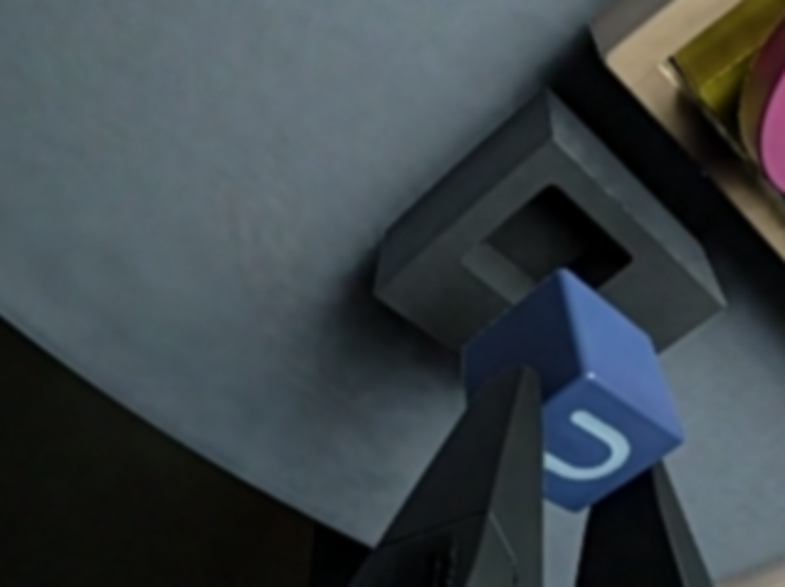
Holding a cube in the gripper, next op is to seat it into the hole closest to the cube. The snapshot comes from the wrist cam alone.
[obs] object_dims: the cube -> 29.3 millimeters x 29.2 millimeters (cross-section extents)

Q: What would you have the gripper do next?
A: Swing the cube's rear end 3 deg left, pivoting on its leading end. Shift the cube 2.2 mm towards the camera. Then push it straight in.
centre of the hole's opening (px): [548, 260]
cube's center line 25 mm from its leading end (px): [577, 435]
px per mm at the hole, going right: 4.3
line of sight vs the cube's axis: 44 deg
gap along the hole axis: 26.7 mm
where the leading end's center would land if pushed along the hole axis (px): [546, 267]
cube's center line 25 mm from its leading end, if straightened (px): [569, 433]
